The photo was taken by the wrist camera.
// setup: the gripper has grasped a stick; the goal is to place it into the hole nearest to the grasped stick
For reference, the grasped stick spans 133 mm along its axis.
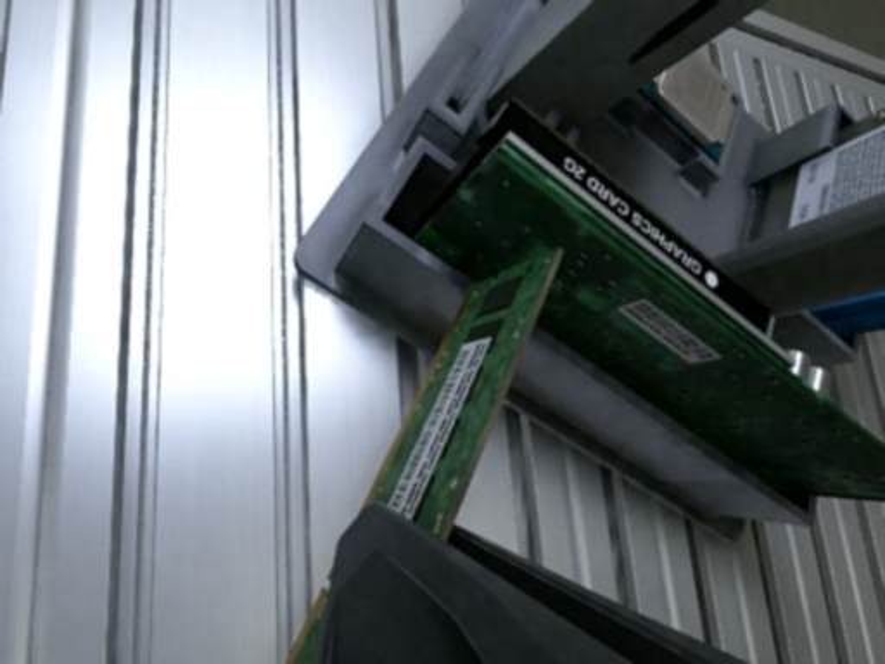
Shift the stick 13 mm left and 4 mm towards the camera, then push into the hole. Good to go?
Not yet. That move goes the wrong way. Shift the stick 13 mm right and 4 mm towards the camera. Then push it straight in.
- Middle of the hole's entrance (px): (674, 27)
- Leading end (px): (511, 270)
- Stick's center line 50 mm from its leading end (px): (415, 481)
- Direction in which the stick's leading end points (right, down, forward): [0.41, -0.82, 0.41]
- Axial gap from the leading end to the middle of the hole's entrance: 92 mm
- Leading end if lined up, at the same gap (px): (571, 282)
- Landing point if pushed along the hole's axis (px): (625, 28)
